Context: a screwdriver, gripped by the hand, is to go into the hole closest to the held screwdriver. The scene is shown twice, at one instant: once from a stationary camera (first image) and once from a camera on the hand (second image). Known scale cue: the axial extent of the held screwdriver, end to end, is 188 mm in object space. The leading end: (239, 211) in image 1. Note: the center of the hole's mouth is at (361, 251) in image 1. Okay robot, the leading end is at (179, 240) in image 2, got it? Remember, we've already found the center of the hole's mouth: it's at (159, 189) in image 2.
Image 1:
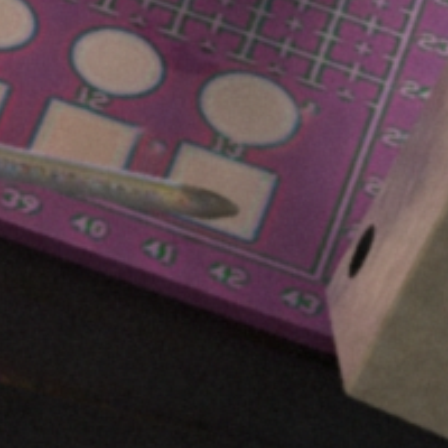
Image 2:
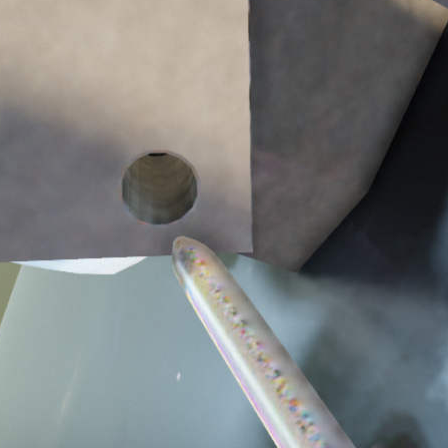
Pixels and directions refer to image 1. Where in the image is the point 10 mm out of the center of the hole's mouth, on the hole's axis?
(289, 219)
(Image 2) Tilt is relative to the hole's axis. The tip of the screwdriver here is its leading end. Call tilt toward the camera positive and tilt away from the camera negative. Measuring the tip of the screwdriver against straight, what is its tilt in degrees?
+11°
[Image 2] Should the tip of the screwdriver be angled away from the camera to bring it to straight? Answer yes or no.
yes
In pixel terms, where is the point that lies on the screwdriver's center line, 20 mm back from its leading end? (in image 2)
(262, 373)
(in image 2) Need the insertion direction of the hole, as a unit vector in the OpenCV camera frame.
[-0.23, -0.38, 0.90]
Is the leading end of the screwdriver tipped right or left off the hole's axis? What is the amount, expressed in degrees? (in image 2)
Left, 15°
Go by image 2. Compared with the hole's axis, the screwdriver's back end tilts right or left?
Right
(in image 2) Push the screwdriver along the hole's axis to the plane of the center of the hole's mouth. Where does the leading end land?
(174, 183)
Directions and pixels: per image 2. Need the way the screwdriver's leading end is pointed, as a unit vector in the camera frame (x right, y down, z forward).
[-0.46, -0.51, 0.72]
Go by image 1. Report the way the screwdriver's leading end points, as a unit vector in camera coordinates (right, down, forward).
[0.97, 0.22, -0.07]
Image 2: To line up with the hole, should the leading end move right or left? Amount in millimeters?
Left, 2 mm
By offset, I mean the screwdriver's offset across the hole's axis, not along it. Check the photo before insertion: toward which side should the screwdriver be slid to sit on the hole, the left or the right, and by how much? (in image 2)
The left, 2 mm
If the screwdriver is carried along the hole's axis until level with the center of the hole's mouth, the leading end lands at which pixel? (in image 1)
(356, 263)
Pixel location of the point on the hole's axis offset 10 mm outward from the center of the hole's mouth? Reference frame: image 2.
(160, 223)
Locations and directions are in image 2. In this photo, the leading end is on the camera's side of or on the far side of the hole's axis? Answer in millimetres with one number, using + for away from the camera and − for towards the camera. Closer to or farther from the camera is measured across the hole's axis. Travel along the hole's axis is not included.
-1
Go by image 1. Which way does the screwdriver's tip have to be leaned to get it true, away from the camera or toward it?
Away
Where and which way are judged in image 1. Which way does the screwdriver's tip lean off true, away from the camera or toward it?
Toward
